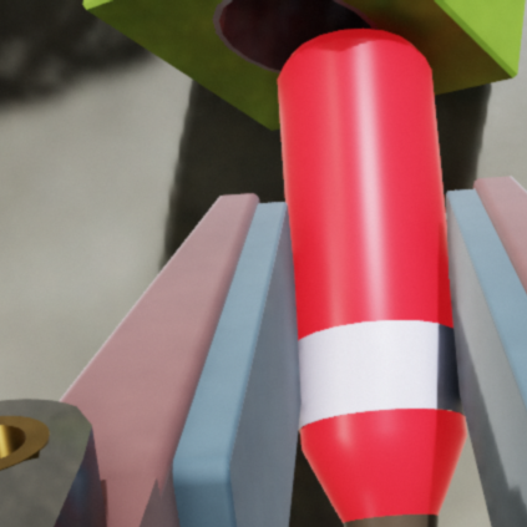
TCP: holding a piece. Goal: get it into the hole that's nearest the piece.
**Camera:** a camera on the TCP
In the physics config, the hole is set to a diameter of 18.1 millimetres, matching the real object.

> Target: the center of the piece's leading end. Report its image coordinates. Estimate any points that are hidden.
[353, 64]
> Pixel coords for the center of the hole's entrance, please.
[299, 36]
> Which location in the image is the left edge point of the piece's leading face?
[278, 65]
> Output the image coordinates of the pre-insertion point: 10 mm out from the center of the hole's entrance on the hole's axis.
[286, 116]
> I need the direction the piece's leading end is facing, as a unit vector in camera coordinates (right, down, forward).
[-0.08, -0.98, 0.20]
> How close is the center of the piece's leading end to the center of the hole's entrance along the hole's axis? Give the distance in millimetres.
3 mm
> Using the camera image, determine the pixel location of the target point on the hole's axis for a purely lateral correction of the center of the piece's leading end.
[295, 57]
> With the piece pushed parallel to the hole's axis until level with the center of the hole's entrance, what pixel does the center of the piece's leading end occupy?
[356, 43]
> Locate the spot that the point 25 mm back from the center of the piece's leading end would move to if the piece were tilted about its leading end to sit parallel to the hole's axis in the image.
[324, 272]
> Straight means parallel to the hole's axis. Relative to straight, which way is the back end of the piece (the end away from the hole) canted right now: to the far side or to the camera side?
Camera side
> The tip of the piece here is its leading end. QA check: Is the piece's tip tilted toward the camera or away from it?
The tip is tilted 2° away from the camera.
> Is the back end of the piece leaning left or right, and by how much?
Right, 11°
